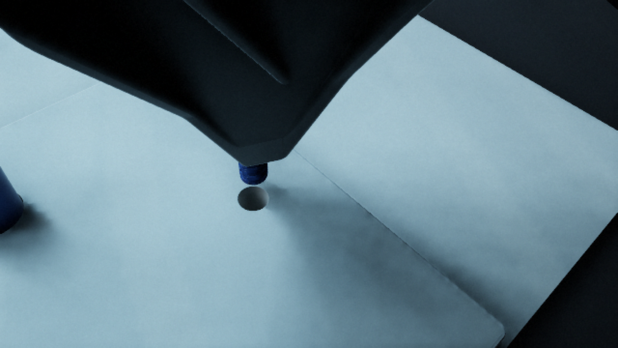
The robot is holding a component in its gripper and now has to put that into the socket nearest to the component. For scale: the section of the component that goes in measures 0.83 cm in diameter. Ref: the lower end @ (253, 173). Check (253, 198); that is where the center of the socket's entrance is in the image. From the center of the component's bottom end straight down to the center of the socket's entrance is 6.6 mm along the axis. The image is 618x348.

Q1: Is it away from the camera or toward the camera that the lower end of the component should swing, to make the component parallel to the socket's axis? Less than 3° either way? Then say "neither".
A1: Toward

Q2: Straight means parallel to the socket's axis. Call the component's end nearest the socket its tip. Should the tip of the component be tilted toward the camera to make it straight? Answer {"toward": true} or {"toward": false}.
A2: {"toward": true}

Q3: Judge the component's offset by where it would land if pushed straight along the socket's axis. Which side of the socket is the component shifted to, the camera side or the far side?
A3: The far side, 4 mm.

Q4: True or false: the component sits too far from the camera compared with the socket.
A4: True

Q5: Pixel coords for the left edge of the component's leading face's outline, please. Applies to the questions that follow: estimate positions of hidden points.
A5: (239, 174)

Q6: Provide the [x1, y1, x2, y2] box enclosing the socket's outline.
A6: [238, 186, 268, 210]

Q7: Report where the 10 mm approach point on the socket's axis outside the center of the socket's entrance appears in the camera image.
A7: (252, 176)

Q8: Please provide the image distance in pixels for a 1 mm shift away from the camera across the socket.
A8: 2.7

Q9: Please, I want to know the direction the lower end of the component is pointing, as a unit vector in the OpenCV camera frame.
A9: [-0.05, 0.53, 0.85]

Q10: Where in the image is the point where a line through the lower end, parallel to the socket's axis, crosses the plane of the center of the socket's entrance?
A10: (254, 187)

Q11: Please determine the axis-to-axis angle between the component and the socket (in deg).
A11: 8
